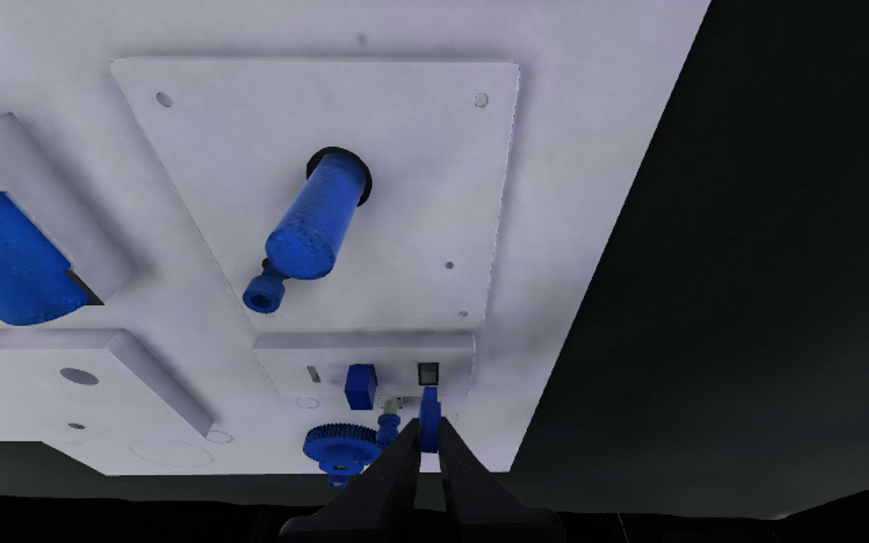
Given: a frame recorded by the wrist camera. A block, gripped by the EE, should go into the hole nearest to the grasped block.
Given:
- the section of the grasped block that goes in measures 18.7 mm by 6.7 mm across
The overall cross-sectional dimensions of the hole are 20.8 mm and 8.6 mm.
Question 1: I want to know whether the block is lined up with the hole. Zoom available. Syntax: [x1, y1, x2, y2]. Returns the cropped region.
[350, 320, 510, 480]
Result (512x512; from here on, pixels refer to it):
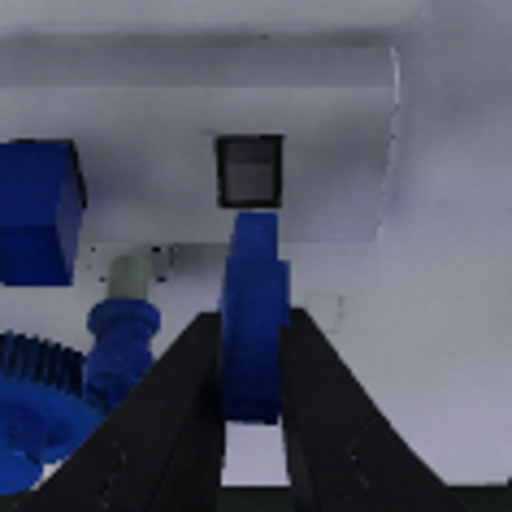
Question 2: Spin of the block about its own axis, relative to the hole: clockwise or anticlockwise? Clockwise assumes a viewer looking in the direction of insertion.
clockwise
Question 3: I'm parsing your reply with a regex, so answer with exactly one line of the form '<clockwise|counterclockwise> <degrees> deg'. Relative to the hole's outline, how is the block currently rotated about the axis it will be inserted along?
clockwise 8 deg
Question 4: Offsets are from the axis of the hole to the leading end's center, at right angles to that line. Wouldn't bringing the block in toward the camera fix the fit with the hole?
No
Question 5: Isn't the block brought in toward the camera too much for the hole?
Yes
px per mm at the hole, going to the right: 5.6
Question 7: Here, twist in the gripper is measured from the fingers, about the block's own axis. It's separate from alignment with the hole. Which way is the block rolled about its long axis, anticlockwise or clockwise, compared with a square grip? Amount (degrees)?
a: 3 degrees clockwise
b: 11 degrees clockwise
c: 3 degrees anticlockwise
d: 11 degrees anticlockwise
b
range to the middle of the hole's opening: 19.3 cm
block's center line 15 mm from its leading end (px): [250, 333]
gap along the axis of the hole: 14.3 mm
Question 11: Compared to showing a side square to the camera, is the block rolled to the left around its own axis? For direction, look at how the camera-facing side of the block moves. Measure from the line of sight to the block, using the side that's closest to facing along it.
no
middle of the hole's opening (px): [249, 174]
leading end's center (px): [250, 242]
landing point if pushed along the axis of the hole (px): [250, 165]
